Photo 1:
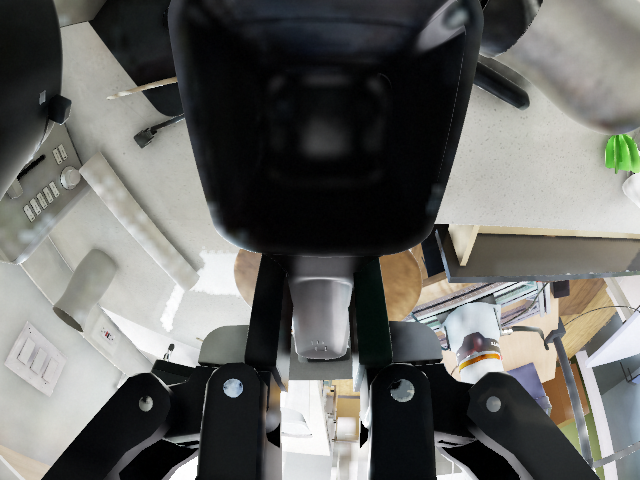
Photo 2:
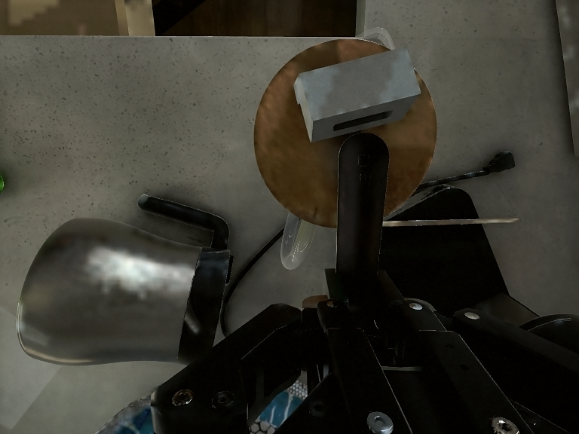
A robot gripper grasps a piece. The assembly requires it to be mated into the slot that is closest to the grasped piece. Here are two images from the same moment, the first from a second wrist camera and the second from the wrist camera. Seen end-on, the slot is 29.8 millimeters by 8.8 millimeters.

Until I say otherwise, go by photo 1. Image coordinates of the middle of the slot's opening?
[323, 354]

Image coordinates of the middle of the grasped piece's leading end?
[320, 356]

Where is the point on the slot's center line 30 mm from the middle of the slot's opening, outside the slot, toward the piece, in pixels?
[304, 350]

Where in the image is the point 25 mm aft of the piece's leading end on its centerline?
[321, 343]

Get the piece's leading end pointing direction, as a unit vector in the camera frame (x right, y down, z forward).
[-0.01, 0.59, 0.81]

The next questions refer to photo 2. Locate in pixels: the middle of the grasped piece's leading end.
[365, 132]

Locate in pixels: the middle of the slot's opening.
[362, 120]

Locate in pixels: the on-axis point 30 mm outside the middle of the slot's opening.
[379, 178]

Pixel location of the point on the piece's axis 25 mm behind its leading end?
[362, 184]

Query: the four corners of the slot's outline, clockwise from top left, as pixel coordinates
[333, 124], [394, 109], [389, 117], [332, 131]

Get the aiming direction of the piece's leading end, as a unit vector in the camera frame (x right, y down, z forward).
[0.06, -1.00, -0.05]

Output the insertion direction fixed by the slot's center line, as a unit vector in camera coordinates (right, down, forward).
[-0.24, -0.96, 0.14]

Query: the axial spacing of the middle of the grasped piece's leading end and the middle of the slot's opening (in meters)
0.007 m

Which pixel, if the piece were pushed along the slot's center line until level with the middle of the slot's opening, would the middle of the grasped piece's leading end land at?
[361, 119]

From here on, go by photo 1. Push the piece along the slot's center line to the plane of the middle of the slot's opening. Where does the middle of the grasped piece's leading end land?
[324, 356]

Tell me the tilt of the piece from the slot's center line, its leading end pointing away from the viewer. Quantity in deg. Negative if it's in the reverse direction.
+15

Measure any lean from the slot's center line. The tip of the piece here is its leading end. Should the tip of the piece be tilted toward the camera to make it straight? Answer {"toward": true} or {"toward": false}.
{"toward": true}

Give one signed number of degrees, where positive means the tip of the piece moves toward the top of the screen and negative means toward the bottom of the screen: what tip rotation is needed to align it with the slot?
14

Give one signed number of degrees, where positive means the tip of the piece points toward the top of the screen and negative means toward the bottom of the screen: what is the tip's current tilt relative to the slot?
-14

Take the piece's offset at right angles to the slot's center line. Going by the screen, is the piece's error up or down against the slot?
The error is down on the screen.

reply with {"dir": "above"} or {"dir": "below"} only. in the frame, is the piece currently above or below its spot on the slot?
{"dir": "below"}
